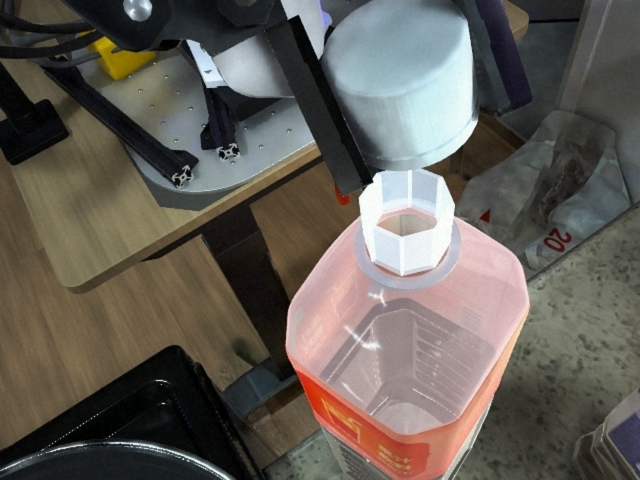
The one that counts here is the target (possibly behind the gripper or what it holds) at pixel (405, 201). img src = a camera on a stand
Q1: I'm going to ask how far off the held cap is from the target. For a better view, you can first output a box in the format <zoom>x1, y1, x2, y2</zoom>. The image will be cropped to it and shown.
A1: <zoom>280, 0, 580, 300</zoom>
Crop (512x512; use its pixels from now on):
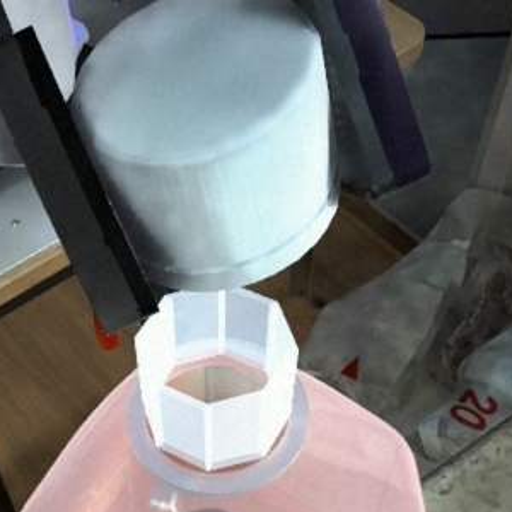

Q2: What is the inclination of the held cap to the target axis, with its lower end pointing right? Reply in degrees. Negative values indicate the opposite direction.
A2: +10

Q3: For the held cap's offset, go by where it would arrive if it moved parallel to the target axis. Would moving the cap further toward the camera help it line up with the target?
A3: Yes

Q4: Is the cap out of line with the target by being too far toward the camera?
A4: No

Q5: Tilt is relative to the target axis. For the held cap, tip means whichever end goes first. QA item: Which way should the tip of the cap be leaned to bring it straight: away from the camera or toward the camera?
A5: The tip should be leaned 2° toward the camera.

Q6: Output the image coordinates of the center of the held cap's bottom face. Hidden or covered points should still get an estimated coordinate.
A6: (222, 200)

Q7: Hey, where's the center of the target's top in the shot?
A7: (214, 343)

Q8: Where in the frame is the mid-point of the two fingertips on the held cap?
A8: (252, 252)

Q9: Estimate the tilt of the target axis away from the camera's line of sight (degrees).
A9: 37 degrees

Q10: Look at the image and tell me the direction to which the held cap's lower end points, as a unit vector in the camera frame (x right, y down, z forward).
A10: [0.31, 0.50, 0.81]

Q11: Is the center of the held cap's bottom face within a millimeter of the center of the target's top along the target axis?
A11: No

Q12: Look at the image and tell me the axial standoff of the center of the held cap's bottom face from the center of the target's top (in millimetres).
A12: 30.8 mm

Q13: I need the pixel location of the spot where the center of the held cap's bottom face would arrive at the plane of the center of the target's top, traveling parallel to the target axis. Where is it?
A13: (222, 335)

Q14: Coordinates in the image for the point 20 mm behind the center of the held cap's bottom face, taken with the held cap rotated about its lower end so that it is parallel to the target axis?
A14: (223, 79)

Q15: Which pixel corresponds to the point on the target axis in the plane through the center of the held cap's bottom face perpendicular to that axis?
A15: (213, 208)
